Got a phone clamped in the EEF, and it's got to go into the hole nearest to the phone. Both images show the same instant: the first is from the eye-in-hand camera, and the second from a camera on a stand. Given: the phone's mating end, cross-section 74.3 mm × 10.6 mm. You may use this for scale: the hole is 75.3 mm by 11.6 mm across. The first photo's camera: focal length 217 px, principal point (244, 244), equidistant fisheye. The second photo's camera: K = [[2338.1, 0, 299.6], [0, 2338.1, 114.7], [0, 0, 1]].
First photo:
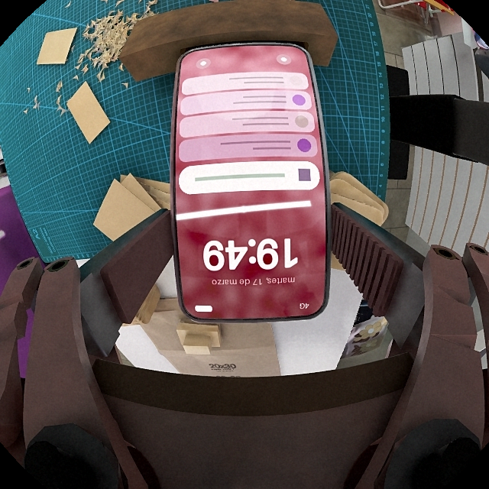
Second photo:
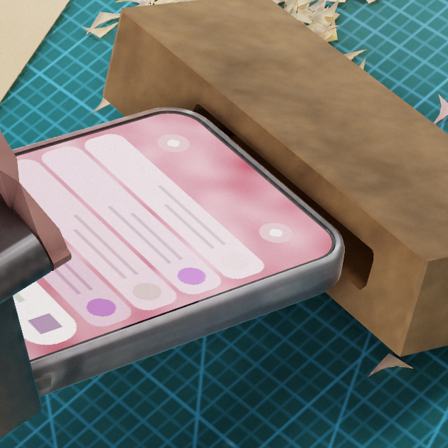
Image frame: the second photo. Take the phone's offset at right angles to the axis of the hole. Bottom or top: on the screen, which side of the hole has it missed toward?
top
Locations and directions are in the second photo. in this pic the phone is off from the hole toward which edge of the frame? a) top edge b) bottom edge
a
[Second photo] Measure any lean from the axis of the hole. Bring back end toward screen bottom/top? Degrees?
Toward screen top, 7°
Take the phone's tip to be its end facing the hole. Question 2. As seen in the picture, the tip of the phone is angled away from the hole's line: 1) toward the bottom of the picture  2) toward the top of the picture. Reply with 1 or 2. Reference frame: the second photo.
2
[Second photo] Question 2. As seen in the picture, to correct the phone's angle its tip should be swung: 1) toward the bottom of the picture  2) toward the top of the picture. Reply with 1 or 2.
1
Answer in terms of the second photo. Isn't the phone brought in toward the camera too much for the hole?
Yes
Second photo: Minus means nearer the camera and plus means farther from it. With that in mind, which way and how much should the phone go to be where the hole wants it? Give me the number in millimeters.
+1.1 mm
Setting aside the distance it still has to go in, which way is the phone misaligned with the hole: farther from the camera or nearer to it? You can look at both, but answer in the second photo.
Nearer
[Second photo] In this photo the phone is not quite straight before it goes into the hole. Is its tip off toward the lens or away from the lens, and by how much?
Toward the lens, 4°
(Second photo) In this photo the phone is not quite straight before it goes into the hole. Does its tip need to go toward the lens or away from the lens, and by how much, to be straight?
Away from the lens, 4°
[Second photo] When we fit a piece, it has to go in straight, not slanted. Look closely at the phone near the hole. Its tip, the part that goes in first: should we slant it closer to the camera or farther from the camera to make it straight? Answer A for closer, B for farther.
B
